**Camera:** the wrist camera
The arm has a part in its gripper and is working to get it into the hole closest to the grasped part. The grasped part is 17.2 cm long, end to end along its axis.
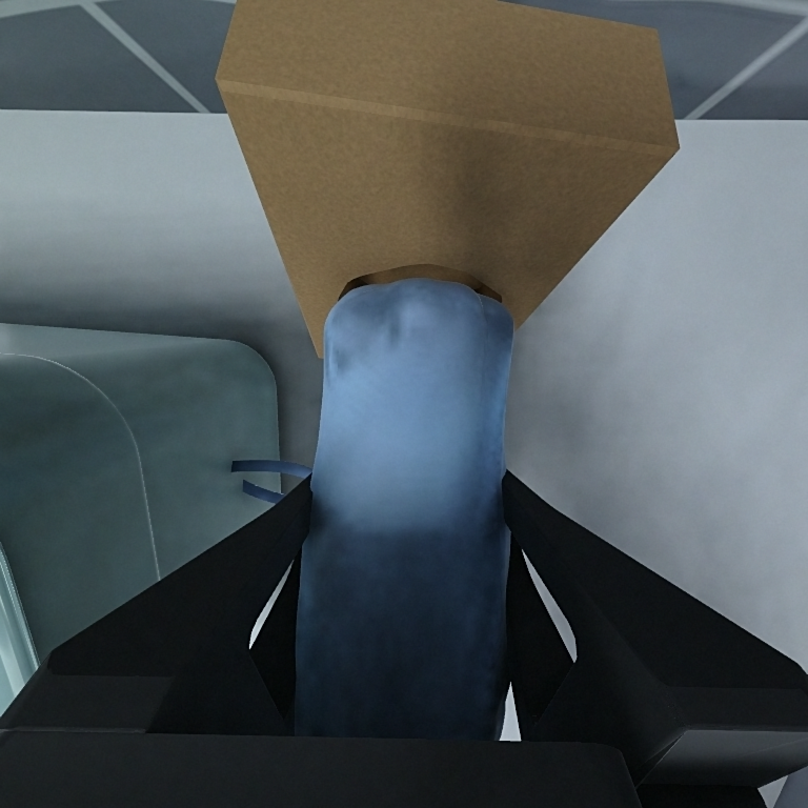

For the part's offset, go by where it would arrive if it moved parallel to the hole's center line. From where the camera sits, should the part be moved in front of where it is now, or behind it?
behind
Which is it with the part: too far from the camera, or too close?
Too close to the camera, 17 mm.
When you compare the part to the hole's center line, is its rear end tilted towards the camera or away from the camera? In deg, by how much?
away, 10.2°
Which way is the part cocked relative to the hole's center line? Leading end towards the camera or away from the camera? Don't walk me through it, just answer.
towards
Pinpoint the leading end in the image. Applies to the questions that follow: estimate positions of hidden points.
[418, 301]
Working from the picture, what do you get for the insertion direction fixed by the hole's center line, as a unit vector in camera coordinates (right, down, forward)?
[0.06, -0.96, 0.26]
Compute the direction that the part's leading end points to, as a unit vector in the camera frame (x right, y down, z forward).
[0.04, -1.00, 0.08]
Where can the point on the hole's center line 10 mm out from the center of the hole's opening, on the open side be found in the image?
[417, 337]
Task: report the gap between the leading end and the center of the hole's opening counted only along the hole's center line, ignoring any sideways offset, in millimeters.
6 mm
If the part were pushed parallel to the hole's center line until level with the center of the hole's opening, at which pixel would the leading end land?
[419, 283]
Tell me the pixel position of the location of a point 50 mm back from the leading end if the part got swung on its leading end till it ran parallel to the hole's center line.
[409, 466]
